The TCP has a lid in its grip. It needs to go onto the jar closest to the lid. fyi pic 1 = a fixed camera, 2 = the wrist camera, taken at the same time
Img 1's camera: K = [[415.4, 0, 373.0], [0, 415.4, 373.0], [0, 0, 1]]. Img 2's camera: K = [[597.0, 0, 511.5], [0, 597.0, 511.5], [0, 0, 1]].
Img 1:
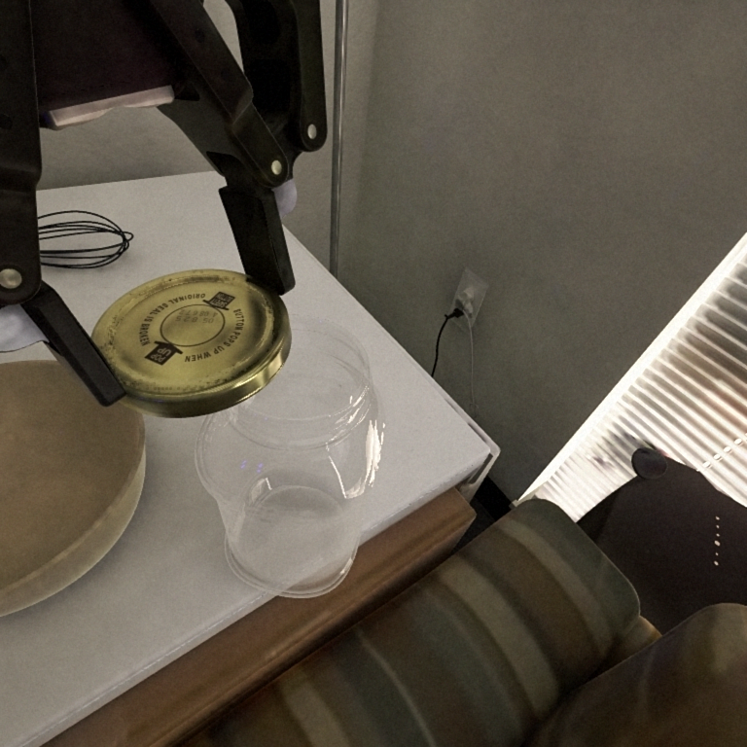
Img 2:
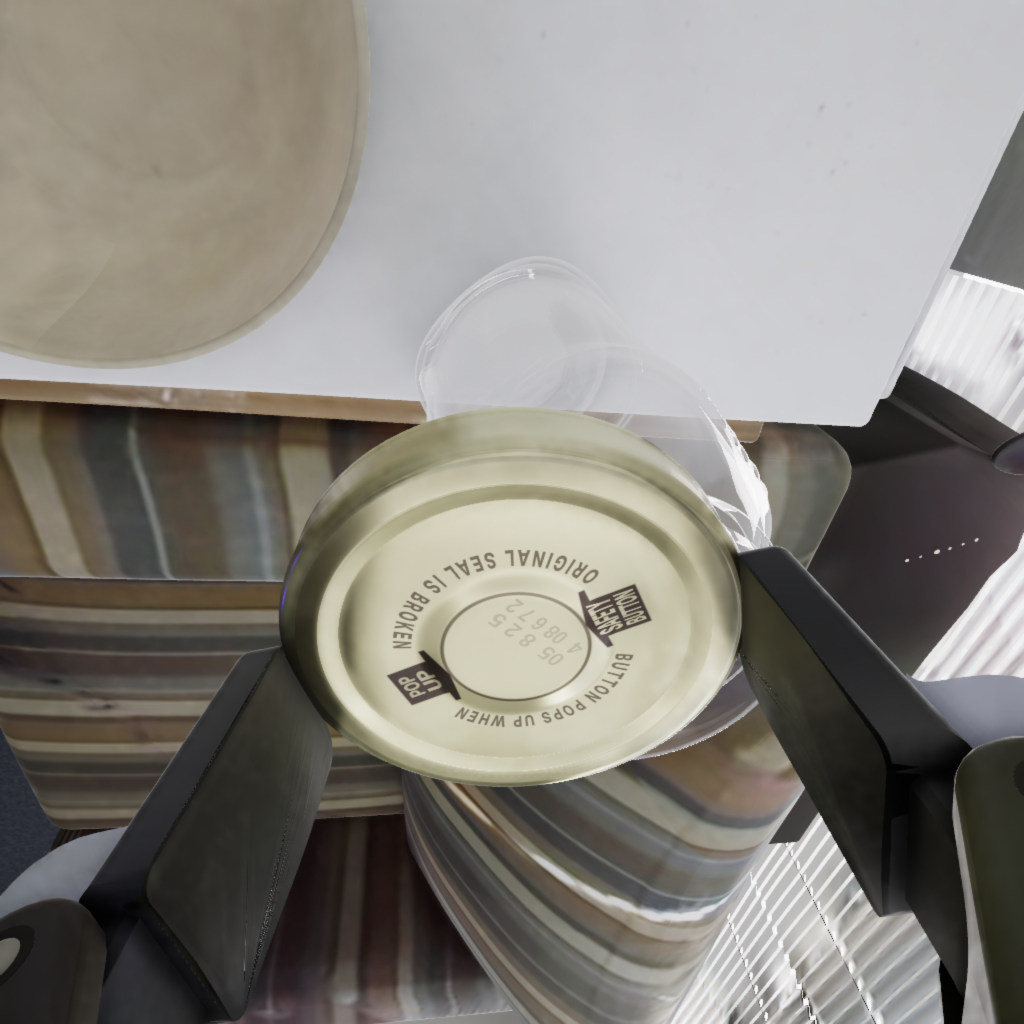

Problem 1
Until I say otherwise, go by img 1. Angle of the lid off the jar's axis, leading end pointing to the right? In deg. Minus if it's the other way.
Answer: 5

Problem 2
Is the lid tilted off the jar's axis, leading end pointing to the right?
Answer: yes

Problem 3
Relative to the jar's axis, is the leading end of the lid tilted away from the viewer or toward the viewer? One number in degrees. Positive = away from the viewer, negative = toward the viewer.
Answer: 2

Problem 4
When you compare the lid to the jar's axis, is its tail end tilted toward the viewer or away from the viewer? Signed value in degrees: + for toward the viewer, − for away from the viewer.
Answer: 2
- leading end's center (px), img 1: (200, 343)
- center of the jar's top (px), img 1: (296, 360)
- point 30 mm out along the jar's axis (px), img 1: (296, 297)
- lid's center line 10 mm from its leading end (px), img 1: (192, 323)
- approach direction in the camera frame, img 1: [-0.13, 0.68, 0.72]
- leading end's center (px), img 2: (513, 605)
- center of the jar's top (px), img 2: (651, 670)
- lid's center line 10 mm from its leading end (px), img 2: (516, 652)
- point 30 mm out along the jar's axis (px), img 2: (716, 826)
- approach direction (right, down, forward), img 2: [-0.12, -0.54, 0.83]
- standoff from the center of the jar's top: 4.5 mm
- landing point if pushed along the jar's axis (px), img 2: (510, 587)
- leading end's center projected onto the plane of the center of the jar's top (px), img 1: (202, 352)

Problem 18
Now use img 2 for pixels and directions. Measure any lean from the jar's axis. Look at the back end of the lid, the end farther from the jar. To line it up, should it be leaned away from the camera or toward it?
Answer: Away

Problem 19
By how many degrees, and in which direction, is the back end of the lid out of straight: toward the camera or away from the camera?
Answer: 2°, toward the camera
